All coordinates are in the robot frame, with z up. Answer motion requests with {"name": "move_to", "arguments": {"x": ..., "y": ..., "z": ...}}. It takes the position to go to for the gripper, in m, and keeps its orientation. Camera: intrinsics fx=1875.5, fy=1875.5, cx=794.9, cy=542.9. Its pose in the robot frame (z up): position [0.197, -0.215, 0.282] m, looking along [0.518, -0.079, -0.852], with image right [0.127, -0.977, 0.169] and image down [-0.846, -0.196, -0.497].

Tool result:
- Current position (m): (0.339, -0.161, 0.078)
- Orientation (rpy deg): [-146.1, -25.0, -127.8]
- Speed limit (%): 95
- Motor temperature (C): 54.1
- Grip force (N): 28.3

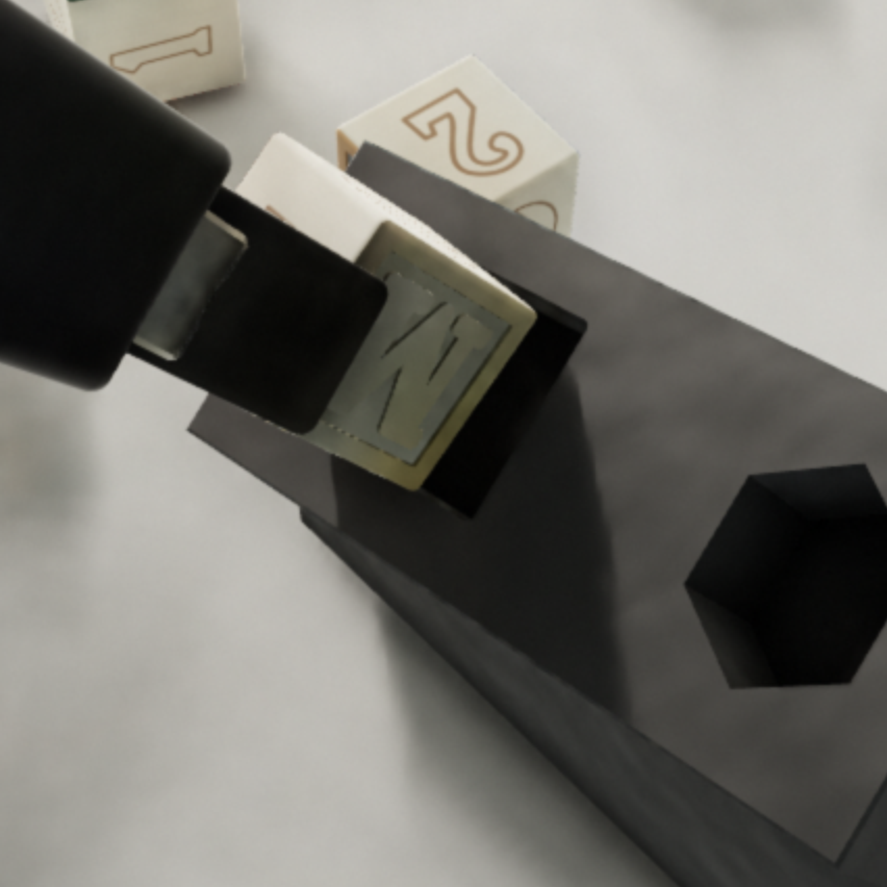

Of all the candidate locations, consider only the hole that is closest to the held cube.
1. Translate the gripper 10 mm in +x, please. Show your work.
Now at (0.339, -0.161, 0.078)
Move by (0.010, 0.000, 0.000)
x: 0.339 + 0.010 = 0.349
y: -0.161 + 0.000 = -0.161
z: 0.078 + 0.000 = 0.078
Final answer: {"name": "move_to", "arguments": {"x": 0.349, "y": -0.161, "z": 0.078}}
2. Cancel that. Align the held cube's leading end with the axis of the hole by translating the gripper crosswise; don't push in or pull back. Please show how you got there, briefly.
Now at (0.339, -0.161, 0.078)
Move by (-0.003, -0.003, 0.001)
x: 0.339 - 0.003 = 0.336
y: -0.161 - 0.003 = -0.164
z: 0.078 + 0.001 = 0.079
Final answer: {"name": "move_to", "arguments": {"x": 0.336, "y": -0.164, "z": 0.079}}
